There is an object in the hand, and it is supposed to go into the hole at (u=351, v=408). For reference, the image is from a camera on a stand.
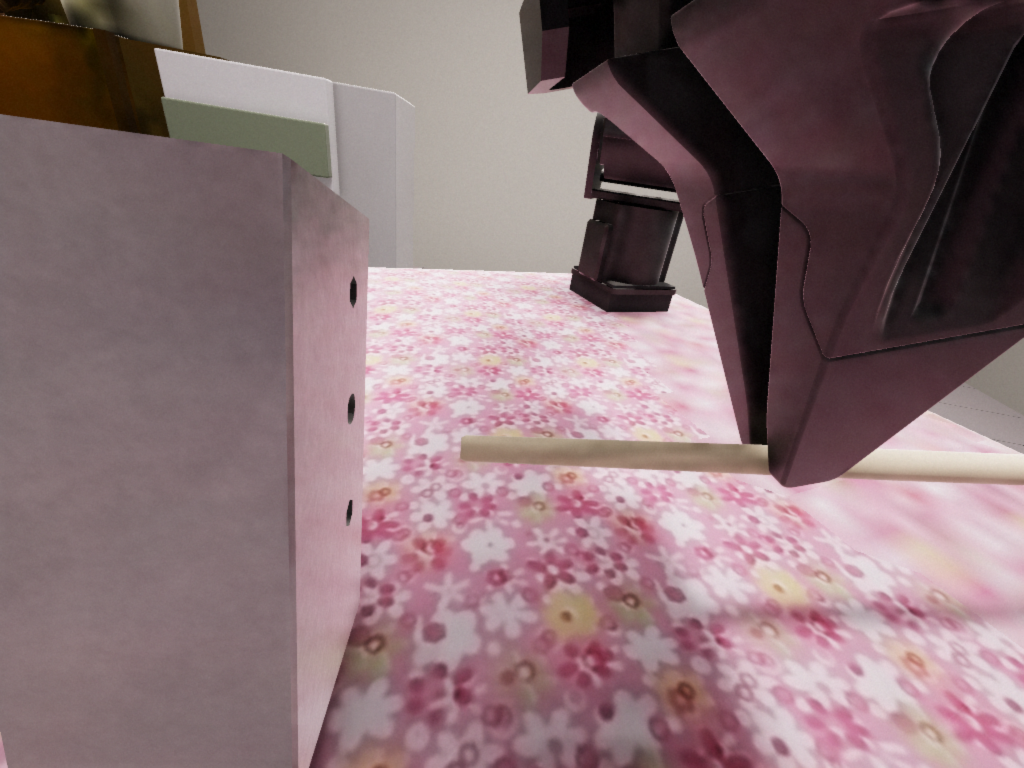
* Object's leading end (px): [460, 447]
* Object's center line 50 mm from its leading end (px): [725, 458]
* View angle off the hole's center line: 77.7°
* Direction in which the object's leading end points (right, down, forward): [-0.99, -0.06, -0.13]
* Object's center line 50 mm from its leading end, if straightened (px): [723, 460]
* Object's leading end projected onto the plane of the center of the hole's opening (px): [341, 442]

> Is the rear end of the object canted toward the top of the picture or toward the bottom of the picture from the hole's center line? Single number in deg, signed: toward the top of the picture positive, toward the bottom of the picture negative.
0.5

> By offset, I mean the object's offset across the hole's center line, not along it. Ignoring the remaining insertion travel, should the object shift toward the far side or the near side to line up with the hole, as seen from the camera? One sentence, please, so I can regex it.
It should shift toward the far side.

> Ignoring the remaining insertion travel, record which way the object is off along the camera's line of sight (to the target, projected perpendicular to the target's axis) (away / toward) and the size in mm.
Toward, 4.6 mm

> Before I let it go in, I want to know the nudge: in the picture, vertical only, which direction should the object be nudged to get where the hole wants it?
Up

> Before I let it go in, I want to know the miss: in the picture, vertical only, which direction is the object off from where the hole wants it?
Down
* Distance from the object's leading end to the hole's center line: 7.4 mm
